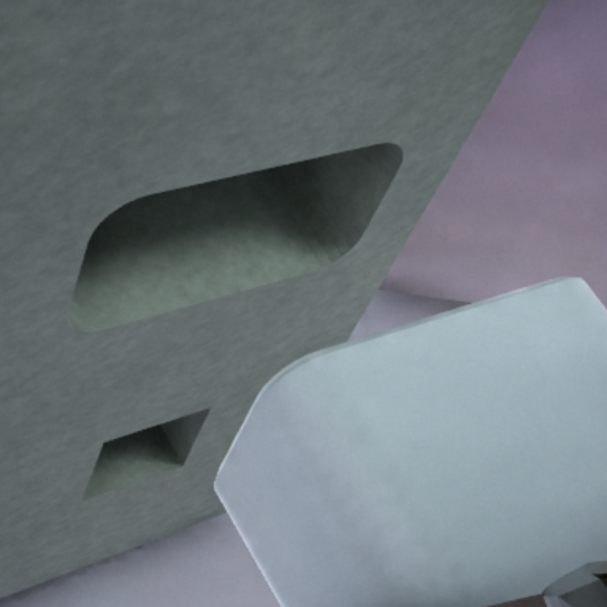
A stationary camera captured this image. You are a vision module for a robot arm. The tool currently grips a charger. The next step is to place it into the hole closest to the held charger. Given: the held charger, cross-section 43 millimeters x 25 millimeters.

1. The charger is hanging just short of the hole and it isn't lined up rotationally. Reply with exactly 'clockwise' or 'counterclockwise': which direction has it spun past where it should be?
clockwise
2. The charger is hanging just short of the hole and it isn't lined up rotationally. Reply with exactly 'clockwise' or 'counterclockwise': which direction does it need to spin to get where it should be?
counterclockwise
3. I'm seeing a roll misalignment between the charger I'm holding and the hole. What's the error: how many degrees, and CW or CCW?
2° CW
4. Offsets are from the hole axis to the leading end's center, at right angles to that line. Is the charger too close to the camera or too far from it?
Too close
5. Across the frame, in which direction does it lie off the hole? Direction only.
right
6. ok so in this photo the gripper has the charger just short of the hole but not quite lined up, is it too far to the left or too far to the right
too far to the right
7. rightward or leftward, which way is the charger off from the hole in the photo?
rightward
